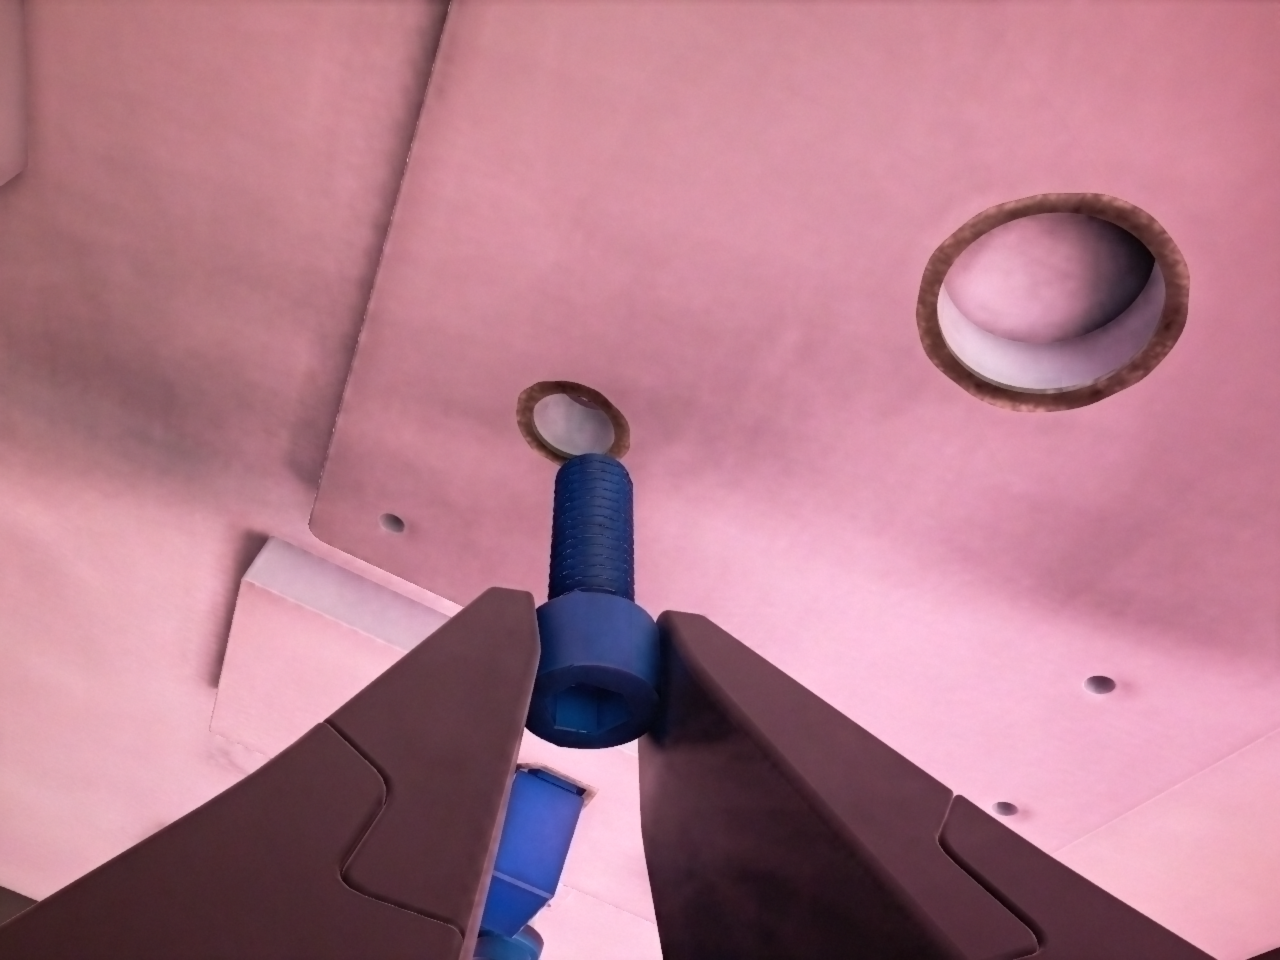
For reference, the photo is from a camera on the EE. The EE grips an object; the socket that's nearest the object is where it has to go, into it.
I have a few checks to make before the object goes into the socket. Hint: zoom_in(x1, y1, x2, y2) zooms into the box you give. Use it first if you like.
zoom_in(420, 300, 890, 770)
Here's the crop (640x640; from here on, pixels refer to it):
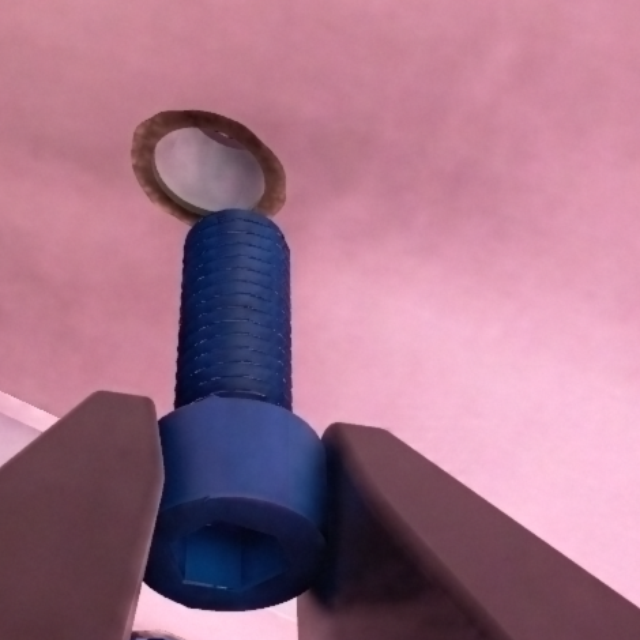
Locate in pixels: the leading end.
(236, 248)
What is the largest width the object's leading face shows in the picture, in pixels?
106
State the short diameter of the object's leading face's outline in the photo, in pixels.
77
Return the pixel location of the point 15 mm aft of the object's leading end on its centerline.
(233, 399)
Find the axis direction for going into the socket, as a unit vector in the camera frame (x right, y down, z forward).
[0.24, -0.67, 0.70]
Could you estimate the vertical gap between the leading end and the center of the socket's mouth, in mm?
7.4
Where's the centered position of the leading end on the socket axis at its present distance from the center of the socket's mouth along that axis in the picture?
(180, 236)
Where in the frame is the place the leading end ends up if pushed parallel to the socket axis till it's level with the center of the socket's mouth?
(261, 185)
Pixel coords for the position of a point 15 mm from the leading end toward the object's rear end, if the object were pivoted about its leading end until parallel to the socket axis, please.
(178, 396)
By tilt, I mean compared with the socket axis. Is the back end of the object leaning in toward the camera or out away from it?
toward
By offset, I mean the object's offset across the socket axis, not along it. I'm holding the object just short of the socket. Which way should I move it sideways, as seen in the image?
Left.
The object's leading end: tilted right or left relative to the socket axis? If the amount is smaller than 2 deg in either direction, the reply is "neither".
left
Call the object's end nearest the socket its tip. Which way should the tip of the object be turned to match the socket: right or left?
Right
